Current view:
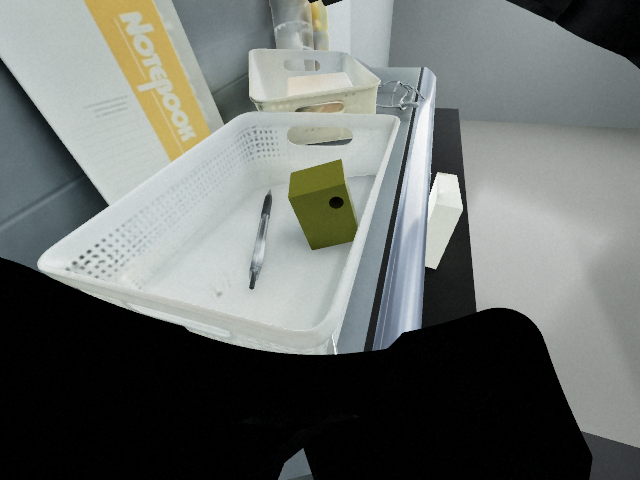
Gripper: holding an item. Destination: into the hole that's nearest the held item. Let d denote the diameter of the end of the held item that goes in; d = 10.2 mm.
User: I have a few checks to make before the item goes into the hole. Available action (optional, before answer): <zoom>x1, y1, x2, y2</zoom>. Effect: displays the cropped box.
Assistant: <zoom>250, 140, 530, 420</zoom>
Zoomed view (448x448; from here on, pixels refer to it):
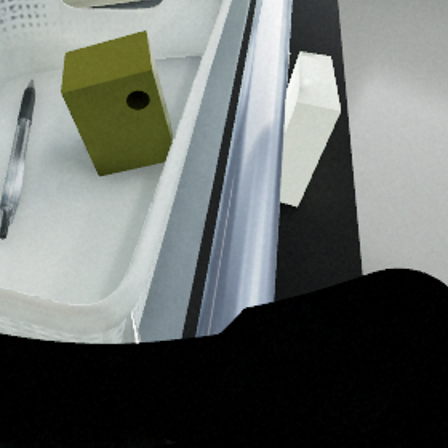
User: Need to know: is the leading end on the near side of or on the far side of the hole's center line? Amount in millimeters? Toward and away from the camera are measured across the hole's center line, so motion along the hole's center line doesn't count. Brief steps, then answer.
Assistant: Leading end at (129,313), hole at (138,100)
Gap along the axis ≈ 116.0 mm
Pushed straight in, it lands at (118,90)
Its miss has a component of 11.4 px to the near side
Scale that way ≈ 1.68 px/mm
Offset = 11.4 / 1.68 = 6.8 mm
Answer: 6.8 mm to the near side
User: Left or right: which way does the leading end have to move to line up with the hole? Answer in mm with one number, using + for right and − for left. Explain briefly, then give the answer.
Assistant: Leading end at (129,313), hole at (138,100)
Gap along the axis ≈ 116.0 mm
Pushed straight in, it lands at (118,90)
Its miss has a component of 18.3 px left
Scale that way ≈ 2.05 px/mm
Offset = 18.3 / 2.05 = 8.9 mm
Answer: +8.9
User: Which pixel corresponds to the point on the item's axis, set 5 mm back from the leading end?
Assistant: (130,329)
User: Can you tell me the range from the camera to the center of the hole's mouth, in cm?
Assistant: 22.7 cm
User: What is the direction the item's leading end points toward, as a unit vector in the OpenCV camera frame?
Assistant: [-0.02, -0.69, 0.72]
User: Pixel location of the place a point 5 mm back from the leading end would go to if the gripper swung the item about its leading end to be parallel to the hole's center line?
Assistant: (130,329)
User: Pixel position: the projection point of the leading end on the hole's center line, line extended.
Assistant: (160,322)
